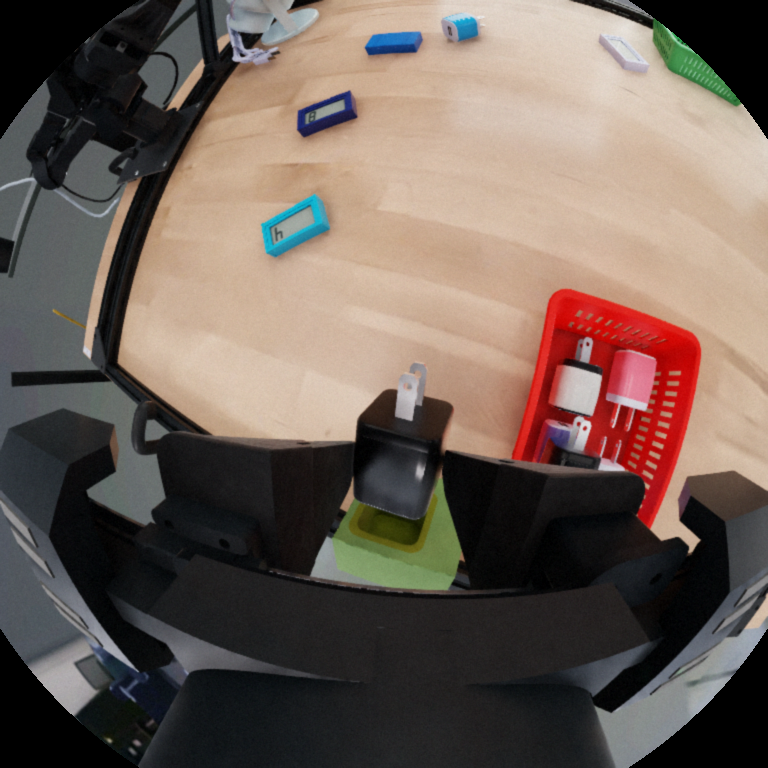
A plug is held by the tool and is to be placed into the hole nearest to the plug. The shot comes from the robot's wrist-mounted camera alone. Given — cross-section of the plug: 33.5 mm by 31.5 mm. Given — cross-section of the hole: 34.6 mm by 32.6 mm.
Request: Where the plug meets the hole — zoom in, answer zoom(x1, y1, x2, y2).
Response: zoom(180, 250, 570, 640)
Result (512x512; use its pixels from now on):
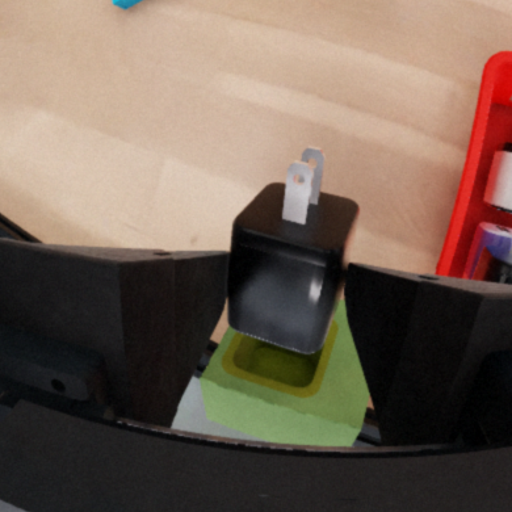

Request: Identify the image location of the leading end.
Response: (286, 314)

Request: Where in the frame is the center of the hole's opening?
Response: (282, 344)

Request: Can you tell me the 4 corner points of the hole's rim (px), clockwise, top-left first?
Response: (259, 303), (331, 324), (308, 391), (228, 365)

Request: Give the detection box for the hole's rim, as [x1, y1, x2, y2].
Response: [228, 303, 331, 391]

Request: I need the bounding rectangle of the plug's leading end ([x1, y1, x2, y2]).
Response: [224, 276, 339, 360]

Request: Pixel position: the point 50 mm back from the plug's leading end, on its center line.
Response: (305, 175)

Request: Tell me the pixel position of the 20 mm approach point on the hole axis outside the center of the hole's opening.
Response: (285, 314)

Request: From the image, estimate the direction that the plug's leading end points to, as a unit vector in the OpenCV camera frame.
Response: [-0.08, 0.91, 0.40]

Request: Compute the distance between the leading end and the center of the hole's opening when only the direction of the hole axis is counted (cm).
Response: 3.39 cm

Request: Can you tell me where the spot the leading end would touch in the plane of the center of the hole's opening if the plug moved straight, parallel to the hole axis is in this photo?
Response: (279, 366)

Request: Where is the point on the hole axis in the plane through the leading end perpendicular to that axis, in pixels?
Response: (288, 290)

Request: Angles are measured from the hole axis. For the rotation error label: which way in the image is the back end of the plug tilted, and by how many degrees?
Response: Right, 2°

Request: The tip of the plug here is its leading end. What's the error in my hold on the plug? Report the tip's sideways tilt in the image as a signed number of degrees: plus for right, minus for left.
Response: -2°

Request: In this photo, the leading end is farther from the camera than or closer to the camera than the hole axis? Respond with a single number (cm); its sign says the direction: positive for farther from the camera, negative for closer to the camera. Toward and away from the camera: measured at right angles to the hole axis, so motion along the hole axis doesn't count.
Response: -1.07

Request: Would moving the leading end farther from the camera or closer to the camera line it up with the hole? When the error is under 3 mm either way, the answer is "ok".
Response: Farther

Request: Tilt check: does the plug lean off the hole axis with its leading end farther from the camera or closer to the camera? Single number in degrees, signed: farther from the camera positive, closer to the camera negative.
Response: -9

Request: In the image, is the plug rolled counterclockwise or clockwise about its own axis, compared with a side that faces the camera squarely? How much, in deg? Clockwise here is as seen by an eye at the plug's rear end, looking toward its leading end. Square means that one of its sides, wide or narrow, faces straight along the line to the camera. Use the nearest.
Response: Clockwise, 13°

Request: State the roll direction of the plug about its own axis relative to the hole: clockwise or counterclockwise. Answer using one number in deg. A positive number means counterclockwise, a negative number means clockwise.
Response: -1

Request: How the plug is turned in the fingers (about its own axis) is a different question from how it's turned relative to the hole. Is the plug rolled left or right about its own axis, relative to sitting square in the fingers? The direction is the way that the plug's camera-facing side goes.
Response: Left
